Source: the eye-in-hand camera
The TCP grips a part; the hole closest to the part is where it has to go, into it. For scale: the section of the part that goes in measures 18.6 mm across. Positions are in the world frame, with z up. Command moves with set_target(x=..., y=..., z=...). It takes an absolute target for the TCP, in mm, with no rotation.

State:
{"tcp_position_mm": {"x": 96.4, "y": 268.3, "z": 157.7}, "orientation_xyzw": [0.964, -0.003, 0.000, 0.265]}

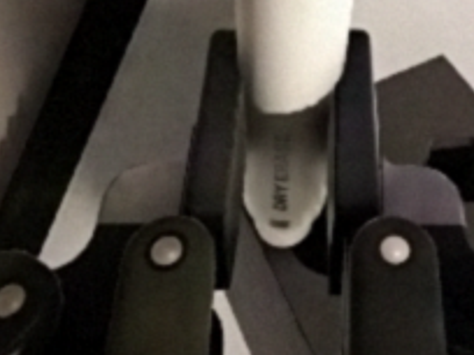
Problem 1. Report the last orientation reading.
[0.964, -0.003, 0.000, 0.265]
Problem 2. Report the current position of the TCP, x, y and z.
{"x": 96.4, "y": 268.3, "z": 157.7}
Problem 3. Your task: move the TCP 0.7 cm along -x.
set_target(x=89.4, y=268.3, z=157.7)
